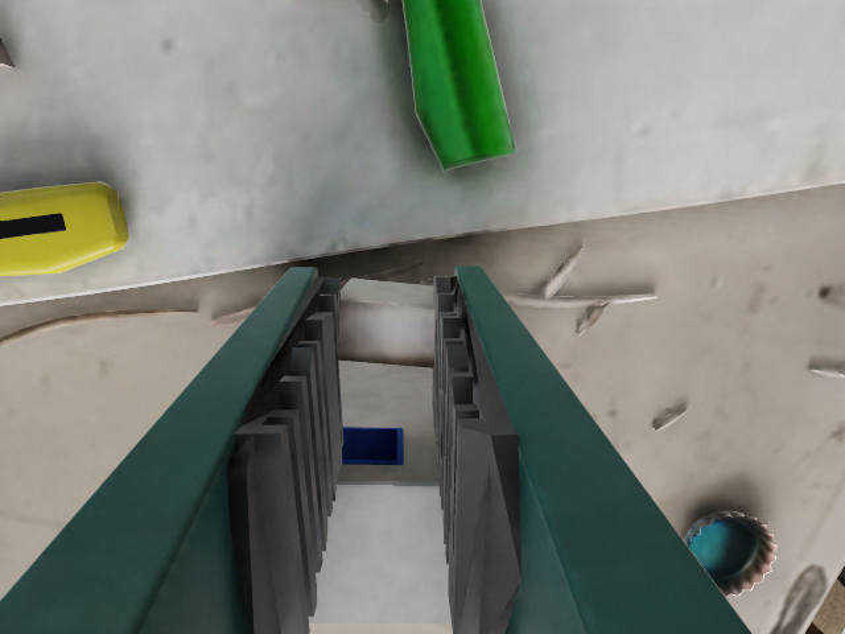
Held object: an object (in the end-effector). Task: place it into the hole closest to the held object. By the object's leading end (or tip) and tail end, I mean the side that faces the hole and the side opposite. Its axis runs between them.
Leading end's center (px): (391, 350)
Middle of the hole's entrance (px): (339, 444)
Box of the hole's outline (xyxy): [272, 427, 397, 463]
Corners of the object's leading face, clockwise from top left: (346, 333), (449, 341), (444, 370), (328, 360)
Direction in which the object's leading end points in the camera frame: [-0.03, 0.93, 0.36]
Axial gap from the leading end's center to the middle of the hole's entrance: 17.0 mm
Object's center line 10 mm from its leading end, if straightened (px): (393, 290)
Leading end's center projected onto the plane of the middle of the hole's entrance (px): (389, 446)
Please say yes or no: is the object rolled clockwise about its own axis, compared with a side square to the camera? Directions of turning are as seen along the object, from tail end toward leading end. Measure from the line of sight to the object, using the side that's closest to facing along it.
Yes
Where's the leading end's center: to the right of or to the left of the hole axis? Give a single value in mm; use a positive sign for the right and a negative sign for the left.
+8.5
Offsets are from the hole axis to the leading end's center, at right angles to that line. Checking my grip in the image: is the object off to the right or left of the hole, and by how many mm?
Right, 8.5 mm
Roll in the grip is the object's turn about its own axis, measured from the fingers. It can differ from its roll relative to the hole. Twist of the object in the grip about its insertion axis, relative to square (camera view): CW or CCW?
CW
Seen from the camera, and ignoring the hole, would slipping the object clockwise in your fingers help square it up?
No
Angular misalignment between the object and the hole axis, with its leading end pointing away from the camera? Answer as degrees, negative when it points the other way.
+8
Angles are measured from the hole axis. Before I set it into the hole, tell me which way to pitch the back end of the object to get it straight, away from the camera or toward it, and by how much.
Away from the camera by 8°
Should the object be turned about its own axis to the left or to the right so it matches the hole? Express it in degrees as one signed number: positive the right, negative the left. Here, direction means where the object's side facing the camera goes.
+9
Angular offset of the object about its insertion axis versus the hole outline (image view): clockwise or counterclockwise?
clockwise
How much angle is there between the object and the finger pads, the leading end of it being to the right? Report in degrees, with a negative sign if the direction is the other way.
-2
